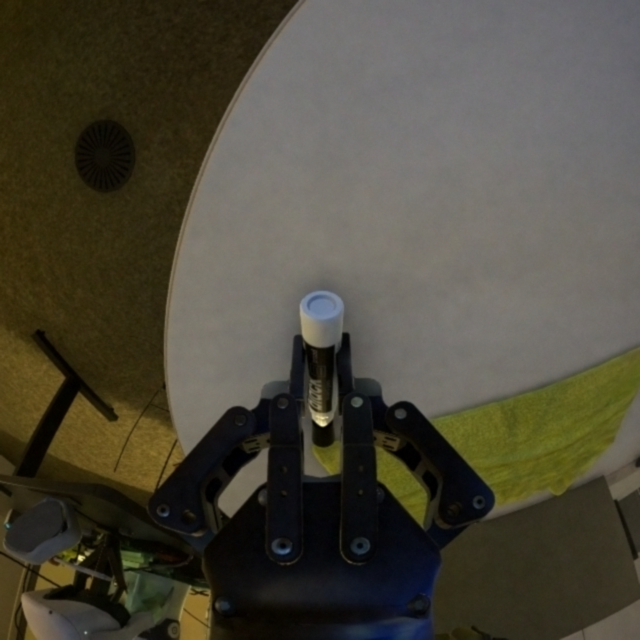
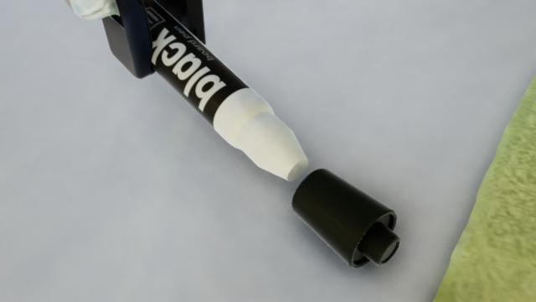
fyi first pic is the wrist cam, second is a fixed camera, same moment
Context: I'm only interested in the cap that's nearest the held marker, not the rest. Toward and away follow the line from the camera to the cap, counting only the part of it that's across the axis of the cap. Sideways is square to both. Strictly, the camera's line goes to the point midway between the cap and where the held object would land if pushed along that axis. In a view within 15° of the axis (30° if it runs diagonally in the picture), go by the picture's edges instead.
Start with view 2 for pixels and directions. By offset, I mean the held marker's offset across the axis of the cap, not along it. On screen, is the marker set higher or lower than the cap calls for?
higher

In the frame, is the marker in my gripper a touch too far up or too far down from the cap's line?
up

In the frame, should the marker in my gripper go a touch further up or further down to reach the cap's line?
down

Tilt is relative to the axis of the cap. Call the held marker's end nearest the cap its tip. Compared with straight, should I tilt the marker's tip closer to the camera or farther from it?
Closer to the camera.

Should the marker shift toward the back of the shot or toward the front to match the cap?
Toward the back

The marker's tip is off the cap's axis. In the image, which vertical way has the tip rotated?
Down
